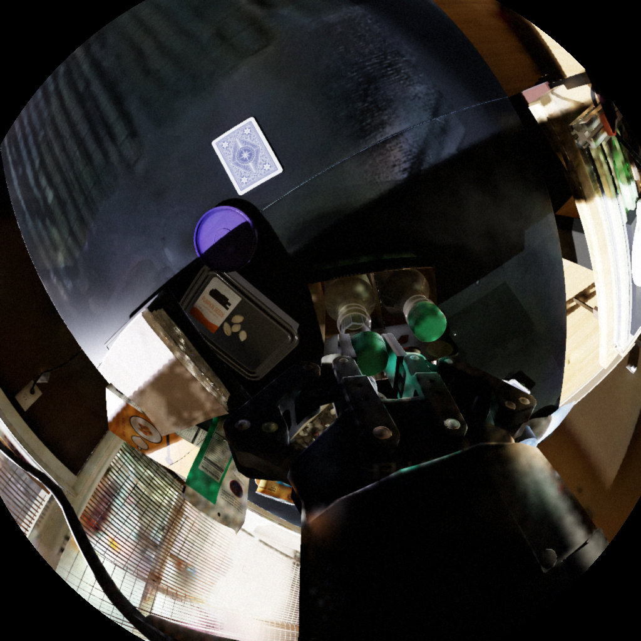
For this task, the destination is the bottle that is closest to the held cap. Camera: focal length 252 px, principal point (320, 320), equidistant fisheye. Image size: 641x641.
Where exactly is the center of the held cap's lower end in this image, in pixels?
(365, 345)

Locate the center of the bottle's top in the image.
(356, 335)

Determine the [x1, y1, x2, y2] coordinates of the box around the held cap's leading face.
[347, 330, 383, 359]

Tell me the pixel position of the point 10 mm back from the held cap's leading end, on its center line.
(368, 355)

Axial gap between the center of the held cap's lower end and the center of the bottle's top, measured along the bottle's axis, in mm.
4.7 mm

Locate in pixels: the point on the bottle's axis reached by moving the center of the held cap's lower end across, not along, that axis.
(356, 339)

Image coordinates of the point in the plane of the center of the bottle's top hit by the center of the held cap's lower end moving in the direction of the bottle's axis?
(365, 342)

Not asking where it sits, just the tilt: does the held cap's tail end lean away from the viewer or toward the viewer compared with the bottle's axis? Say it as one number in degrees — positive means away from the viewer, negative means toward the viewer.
9

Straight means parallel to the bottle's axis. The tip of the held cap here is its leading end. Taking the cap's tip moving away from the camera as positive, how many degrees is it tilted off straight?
-9°

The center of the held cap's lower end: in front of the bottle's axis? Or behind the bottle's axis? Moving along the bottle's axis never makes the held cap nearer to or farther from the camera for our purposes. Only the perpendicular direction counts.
Behind

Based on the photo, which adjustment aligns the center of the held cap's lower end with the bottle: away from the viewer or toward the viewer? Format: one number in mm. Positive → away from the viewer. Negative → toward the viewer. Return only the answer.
-6.6

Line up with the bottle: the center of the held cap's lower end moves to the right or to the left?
Left
